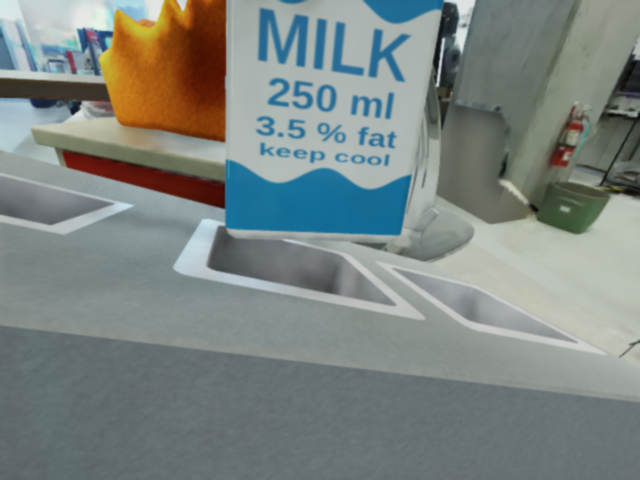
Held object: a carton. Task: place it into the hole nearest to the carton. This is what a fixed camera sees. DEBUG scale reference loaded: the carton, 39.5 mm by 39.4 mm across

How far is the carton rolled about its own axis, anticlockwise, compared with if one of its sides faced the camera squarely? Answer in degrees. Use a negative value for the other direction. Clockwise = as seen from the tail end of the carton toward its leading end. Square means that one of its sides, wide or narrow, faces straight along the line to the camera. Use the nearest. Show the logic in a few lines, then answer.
Across its leading end, its midline runs from [233, 217] to [371, 224]
Square to the camera, that would run from [235, 214] to [374, 227]
So it's rolled about 9° anticlockwise
Answer: 9
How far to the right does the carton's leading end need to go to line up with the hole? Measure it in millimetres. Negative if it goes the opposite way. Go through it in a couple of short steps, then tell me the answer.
Leading end at [305, 221], hole at [294, 259]
Gap along the axis ≈ 11.4 mm
Pushed straight in, it lands at [294, 259]
Its miss has a component of 0.6 px to the left
Scale that way ≈ 3.55 px/mm
Offset = 0.6 / 3.55 = 0.2 mm
Answer: 0.2
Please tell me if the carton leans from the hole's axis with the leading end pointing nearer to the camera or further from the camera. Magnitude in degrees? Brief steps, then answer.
If it were straight, the carton would be seen about 84° from end-on
It's seen about 76° from end-on
Its tail end leans 84 - 76 = 8° nearer to the camera, so its leading end points further from the camera
Answer: further, 8 deg
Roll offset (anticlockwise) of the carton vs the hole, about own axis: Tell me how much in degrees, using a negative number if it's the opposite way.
-3
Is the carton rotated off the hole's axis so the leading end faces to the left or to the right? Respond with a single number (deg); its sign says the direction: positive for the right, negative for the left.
12
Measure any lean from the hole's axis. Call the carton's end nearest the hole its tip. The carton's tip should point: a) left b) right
a
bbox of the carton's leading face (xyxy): [225, 202, 400, 246]
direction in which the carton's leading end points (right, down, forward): [-0.10, 0.95, 0.30]
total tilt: 14 deg
